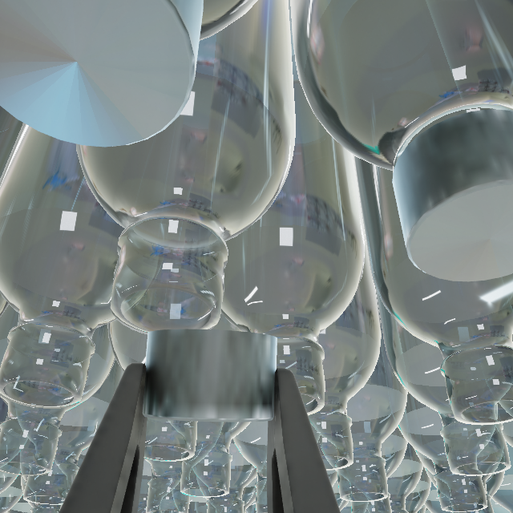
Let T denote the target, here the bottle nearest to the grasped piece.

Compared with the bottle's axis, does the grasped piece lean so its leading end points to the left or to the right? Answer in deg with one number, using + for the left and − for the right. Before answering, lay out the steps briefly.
Leading end at (212, 336)
10 mm back along its center line: (210, 383)
If it were straight, that would be at (210, 379)
The difference has a component of 1.4 px to the right
At about 4.75 px/mm, that's 1.4 / 4.75 = 0.3 mm
Its tail end leans asin(0.3 / 10) = 2° that way, so its leading end points to the left
Answer: 2
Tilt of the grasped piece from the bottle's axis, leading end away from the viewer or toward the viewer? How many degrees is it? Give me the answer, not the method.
22° toward
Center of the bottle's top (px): (166, 312)
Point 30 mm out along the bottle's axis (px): (149, 450)
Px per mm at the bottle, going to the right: 4.5
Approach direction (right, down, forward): [0.00, -0.81, 0.59]
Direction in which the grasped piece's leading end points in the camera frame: [0.03, -0.97, 0.24]
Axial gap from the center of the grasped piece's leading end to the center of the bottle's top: 5.5 mm
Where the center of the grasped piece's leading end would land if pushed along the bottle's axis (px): (214, 314)
